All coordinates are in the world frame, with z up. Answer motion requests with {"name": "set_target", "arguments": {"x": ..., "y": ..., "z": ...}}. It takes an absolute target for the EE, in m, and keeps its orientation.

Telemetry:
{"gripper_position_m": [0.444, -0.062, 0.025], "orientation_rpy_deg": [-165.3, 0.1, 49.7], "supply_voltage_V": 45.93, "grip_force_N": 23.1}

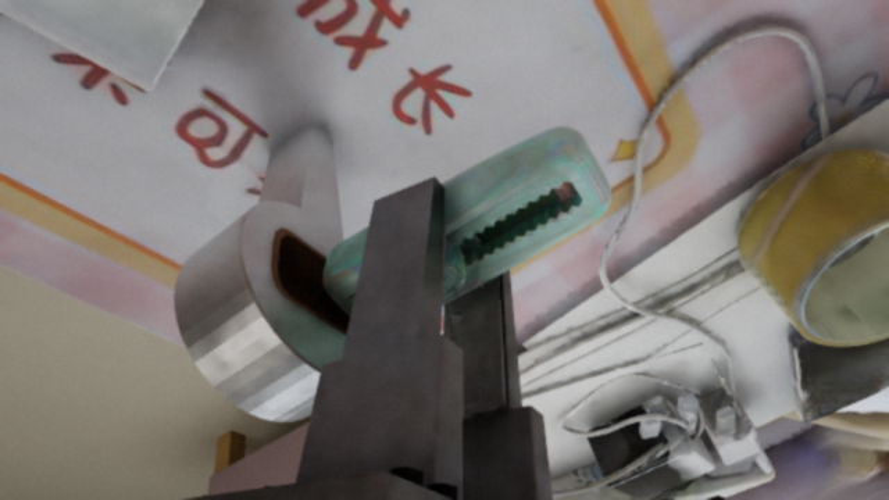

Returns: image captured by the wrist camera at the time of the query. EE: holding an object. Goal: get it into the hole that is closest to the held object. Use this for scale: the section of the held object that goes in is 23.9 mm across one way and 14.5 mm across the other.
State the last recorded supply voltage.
45.93 V
